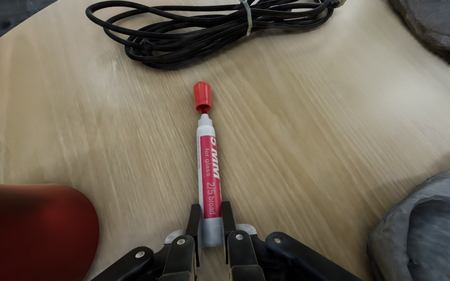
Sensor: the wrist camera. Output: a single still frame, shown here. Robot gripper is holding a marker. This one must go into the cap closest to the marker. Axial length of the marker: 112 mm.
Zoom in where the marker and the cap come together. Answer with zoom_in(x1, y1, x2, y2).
zoom_in(160, 70, 260, 170)
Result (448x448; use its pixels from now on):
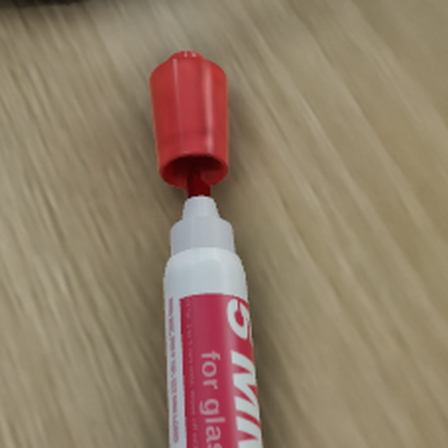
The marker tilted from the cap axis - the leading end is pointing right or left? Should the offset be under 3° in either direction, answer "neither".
neither
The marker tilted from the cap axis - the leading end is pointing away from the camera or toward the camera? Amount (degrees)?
1° away
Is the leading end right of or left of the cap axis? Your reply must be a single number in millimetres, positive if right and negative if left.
0
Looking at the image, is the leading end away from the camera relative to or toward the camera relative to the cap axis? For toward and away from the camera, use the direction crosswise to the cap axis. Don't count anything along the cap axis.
Toward
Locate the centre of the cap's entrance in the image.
(193, 172)
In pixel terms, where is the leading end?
(194, 176)
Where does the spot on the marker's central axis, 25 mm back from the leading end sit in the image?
(201, 283)
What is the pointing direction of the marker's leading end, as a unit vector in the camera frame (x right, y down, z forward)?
[-0.10, -0.92, 0.37]
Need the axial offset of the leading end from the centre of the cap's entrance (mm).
3
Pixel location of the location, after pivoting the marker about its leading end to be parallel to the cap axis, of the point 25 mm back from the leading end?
(201, 284)
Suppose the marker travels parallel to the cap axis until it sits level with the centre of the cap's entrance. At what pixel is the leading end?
(194, 166)
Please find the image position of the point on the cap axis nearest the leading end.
(194, 182)
